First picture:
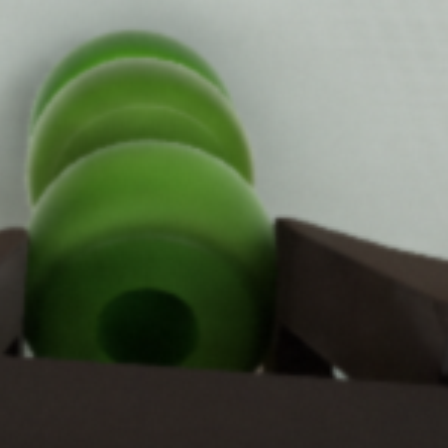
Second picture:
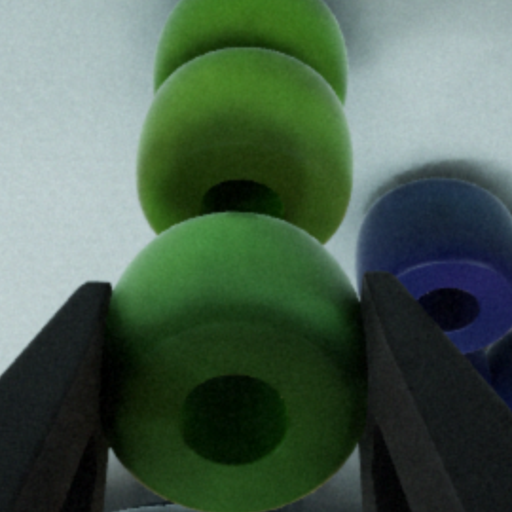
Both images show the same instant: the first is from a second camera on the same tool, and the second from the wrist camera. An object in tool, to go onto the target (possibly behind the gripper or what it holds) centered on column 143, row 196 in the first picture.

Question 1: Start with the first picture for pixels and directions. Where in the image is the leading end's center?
(150, 232)
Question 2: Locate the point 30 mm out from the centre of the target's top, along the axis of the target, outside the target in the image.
(156, 282)
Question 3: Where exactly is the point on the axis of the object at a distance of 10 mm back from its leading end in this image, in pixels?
(149, 284)
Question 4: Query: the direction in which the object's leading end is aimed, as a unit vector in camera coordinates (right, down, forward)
[0.07, -0.52, 0.85]
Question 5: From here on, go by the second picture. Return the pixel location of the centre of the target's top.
(241, 211)
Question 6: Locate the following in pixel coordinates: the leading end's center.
(234, 305)
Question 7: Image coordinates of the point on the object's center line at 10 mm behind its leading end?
(233, 363)
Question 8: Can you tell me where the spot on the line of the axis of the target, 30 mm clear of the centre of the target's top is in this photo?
(227, 428)
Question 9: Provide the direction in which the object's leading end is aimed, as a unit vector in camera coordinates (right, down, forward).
[-0.02, -0.32, 0.95]
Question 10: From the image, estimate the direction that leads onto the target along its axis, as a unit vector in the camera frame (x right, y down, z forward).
[0.04, -0.55, 0.83]
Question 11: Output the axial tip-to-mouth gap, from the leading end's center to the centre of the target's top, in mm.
14
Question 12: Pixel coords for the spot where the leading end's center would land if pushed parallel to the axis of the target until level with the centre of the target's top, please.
(240, 212)
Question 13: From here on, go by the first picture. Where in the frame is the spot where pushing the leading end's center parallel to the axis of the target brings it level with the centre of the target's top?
(144, 194)
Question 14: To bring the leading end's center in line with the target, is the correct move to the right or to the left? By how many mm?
0 mm
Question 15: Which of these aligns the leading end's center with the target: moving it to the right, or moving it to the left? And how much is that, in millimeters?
0 mm
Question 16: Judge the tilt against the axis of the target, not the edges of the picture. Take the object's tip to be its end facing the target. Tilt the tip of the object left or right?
Left
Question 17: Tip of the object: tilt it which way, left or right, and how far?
6° to the left
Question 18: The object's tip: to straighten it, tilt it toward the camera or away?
Away, by 14°.
